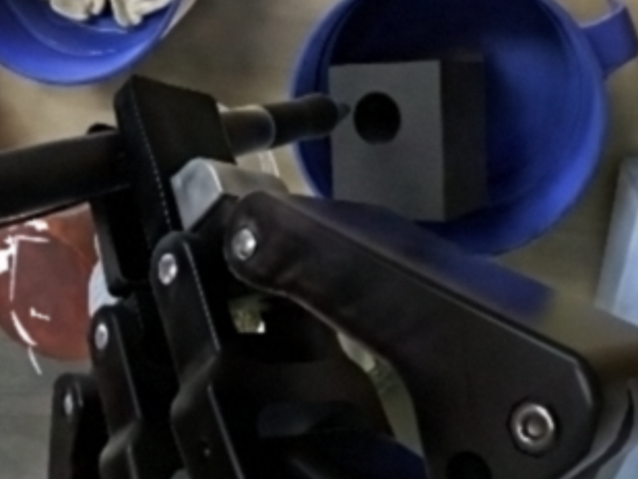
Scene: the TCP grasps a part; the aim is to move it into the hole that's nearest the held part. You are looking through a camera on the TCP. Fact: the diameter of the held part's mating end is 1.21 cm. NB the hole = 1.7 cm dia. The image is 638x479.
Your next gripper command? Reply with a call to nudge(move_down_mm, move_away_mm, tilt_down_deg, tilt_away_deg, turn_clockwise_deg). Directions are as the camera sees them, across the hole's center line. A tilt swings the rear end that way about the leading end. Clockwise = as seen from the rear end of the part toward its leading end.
nudge(3.7, 0.6, -4, 3, 0)
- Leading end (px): [346, 109]
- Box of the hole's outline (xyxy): [353, 91, 400, 145]
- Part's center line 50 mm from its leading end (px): [246, 130]
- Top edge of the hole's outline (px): [374, 91]
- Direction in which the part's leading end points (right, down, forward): [0.49, -0.15, 0.86]
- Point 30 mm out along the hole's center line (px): [324, 124]
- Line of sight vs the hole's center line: 30°
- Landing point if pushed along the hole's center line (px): [377, 106]
